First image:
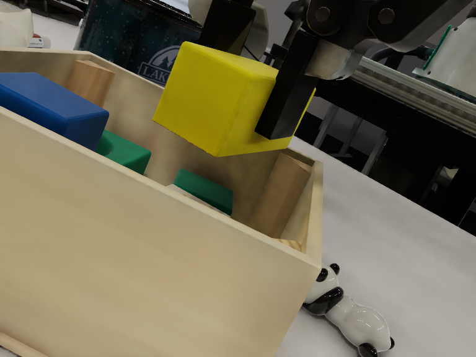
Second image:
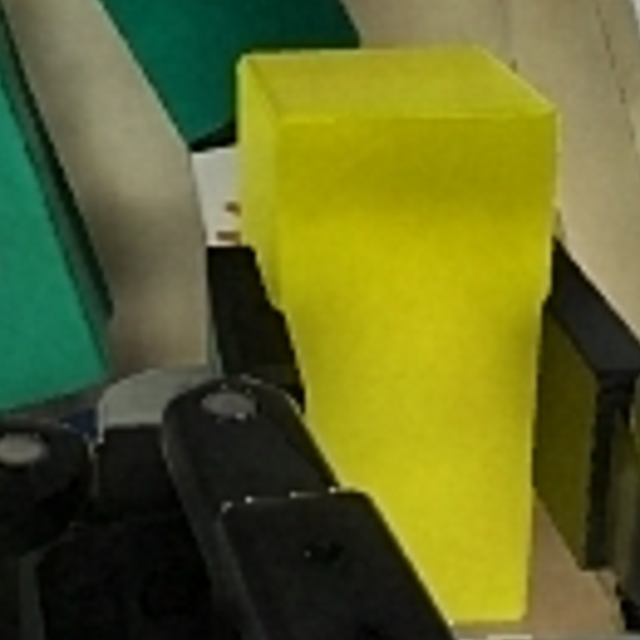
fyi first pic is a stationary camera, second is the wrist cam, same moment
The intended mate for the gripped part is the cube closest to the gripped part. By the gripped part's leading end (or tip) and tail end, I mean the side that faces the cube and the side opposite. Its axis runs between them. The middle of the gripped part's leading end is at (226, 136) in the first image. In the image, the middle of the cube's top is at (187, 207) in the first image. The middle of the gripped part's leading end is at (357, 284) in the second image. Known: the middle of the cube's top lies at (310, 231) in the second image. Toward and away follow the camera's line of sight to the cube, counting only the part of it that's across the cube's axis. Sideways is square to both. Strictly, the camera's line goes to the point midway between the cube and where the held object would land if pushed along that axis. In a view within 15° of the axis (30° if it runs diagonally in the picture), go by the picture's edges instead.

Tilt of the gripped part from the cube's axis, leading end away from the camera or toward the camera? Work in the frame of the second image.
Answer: toward

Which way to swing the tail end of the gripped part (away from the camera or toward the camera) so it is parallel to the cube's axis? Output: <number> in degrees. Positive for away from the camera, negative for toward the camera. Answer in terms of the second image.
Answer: -2
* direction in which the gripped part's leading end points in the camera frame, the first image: [-0.38, 0.87, 0.31]
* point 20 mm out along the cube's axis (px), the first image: (206, 162)
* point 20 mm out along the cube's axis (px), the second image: (331, 278)
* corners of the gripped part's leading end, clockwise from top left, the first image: (149, 119), (233, 119), (287, 149), (216, 159)

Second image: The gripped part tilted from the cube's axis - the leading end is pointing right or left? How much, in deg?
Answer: 1° right

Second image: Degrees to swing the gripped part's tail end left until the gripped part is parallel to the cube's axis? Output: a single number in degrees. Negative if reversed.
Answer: -1
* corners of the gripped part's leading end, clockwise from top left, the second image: (238, 52), (486, 44), (463, 492), (241, 500)
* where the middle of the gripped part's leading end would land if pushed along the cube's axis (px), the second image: (320, 208)

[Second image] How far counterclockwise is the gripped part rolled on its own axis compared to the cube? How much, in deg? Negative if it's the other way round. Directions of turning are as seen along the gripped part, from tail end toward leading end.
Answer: -9

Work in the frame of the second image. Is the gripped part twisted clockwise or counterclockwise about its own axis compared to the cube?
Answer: clockwise
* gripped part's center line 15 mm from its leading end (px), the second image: (378, 334)
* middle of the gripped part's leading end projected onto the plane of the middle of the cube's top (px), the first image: (194, 207)

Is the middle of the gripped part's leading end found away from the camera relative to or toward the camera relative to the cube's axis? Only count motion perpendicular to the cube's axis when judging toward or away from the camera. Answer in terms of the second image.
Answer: toward

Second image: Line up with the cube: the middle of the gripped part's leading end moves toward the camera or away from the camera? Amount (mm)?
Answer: 3 mm away
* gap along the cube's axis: 32 mm

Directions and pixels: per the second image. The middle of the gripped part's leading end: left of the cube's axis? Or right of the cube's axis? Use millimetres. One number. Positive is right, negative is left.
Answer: +3

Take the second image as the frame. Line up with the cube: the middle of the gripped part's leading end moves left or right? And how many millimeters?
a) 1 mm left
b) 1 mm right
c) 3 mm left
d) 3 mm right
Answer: c
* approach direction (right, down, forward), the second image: [-0.04, -0.30, 0.95]

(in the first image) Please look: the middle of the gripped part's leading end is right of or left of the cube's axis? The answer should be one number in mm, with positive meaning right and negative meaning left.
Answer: +3

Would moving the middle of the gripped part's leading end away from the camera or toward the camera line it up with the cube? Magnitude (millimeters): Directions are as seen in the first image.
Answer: 2 mm toward

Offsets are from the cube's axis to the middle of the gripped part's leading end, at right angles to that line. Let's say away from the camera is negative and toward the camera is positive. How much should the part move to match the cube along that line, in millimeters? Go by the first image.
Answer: +2 mm
